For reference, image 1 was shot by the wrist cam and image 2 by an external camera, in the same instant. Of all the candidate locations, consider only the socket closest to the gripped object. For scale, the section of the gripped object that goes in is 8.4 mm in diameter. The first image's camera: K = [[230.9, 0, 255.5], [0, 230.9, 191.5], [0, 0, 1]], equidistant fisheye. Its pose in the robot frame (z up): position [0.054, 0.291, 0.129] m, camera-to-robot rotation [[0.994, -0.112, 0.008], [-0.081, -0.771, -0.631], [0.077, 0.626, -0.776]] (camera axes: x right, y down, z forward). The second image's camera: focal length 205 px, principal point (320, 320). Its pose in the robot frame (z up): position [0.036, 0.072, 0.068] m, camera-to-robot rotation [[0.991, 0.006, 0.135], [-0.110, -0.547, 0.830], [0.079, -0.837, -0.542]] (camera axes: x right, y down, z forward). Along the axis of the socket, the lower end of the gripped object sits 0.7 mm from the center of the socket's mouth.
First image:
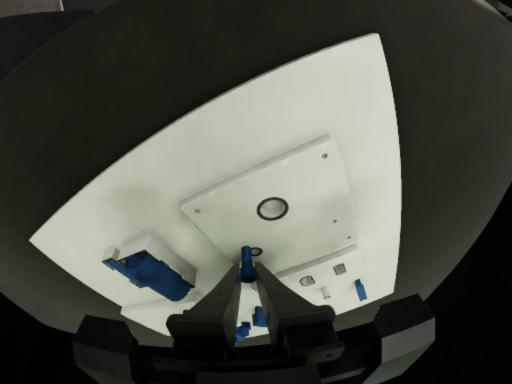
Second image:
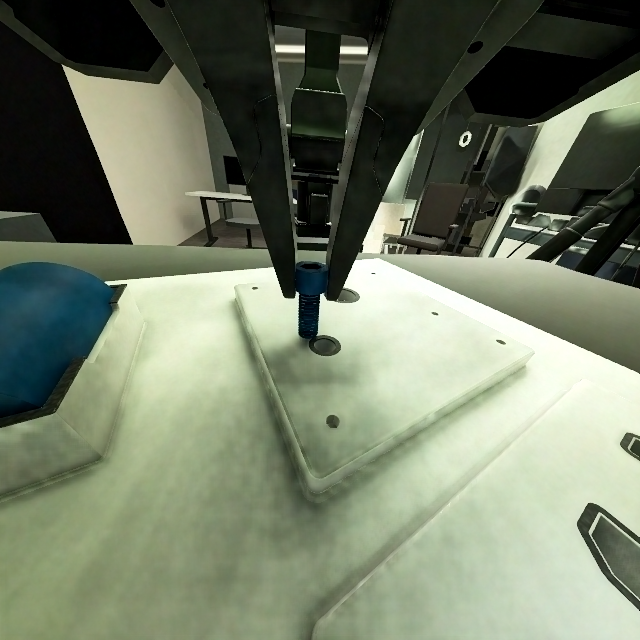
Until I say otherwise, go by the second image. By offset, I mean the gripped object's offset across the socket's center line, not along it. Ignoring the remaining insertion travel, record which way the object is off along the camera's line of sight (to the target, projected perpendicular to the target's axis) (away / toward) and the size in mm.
Away, 5.6 mm
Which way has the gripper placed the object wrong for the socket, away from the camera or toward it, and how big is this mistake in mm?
Away from the camera, 5.6 mm.
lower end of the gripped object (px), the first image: (246, 248)
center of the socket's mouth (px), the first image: (254, 252)
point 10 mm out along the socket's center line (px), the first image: (255, 261)
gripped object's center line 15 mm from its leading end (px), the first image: (247, 264)
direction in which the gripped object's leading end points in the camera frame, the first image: [-0.08, -0.61, 0.79]
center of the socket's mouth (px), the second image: (324, 344)
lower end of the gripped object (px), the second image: (308, 333)
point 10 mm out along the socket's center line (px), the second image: (327, 324)
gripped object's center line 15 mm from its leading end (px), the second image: (309, 302)
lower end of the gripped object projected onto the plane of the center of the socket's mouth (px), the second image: (307, 334)
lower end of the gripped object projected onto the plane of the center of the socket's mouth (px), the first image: (246, 248)
